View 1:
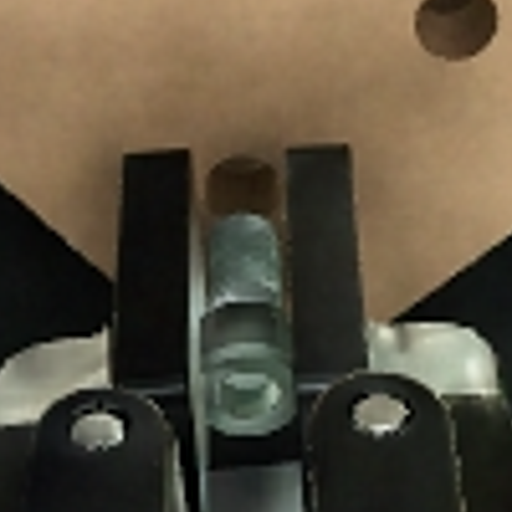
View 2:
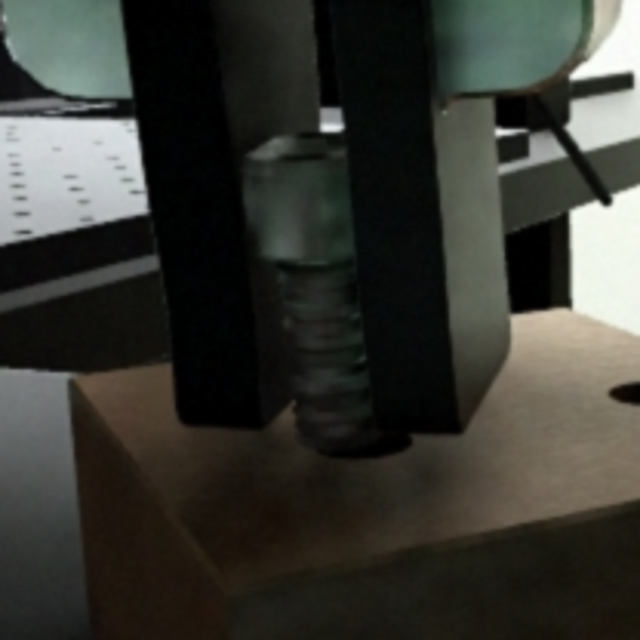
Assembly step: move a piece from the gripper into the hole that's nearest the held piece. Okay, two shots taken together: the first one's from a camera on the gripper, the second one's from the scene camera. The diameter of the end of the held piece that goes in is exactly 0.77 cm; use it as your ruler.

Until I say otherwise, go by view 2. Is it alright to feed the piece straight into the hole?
Not yet. Swing the piece's rear end 2° right and 6° to the far side, pivoting on its leading end. Shift the piece 1.9 mm right and 4.5 mm to the far side. Then guide it straight in.
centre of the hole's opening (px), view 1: [242, 190]
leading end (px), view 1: [243, 241]
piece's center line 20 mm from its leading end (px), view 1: [246, 363]
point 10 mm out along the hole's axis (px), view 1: [244, 239]
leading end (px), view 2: [341, 431]
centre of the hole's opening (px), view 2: [364, 443]
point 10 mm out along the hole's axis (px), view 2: [358, 333]
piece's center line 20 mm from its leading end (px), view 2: [318, 204]
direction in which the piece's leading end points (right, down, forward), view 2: [0.06, 0.95, 0.29]
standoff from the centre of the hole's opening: 2.6 mm
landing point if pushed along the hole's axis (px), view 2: [342, 461]
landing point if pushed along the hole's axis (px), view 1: [242, 228]
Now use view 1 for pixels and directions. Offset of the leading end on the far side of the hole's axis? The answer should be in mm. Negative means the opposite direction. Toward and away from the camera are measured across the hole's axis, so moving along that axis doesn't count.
4.9
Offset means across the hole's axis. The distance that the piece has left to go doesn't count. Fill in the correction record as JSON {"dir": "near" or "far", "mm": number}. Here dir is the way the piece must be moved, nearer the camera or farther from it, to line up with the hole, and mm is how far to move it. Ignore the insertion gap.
{"dir": "near", "mm": 4.9}
